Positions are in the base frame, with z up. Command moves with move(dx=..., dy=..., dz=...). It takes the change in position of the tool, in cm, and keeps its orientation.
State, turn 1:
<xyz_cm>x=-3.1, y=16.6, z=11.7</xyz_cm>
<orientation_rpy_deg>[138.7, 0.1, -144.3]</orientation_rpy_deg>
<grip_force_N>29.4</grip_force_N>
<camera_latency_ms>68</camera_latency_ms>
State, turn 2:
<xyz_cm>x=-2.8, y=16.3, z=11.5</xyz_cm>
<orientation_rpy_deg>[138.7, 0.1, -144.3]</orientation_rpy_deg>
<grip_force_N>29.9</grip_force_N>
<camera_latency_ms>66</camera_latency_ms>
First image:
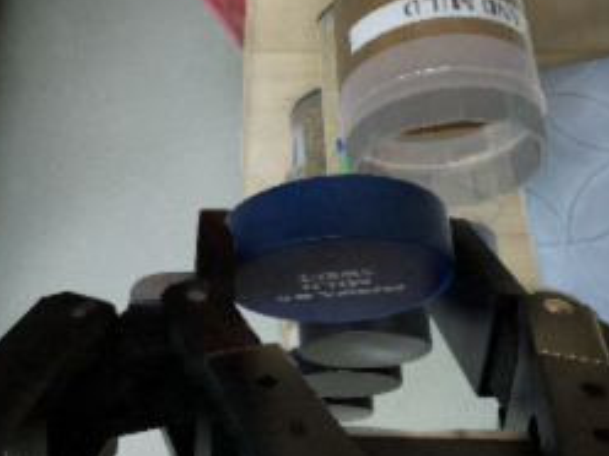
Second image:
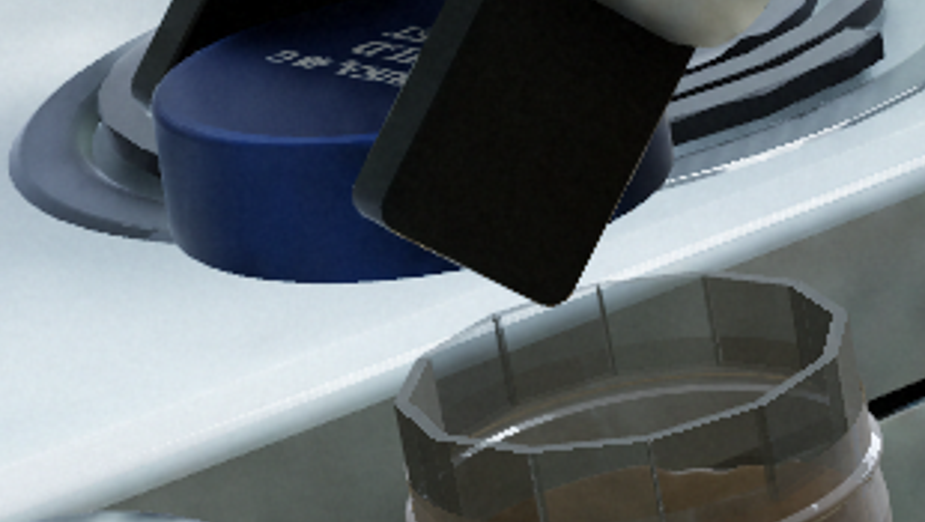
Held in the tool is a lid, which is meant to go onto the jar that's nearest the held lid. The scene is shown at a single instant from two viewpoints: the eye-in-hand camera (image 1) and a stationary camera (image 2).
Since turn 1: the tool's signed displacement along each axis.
x=0.3, y=-0.3, z=-0.2
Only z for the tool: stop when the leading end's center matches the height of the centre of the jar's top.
move(dx=0.0, dy=0.0, dz=-1.3)
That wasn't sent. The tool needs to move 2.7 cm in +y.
move(dx=0.0, dy=2.7, dz=0.0)
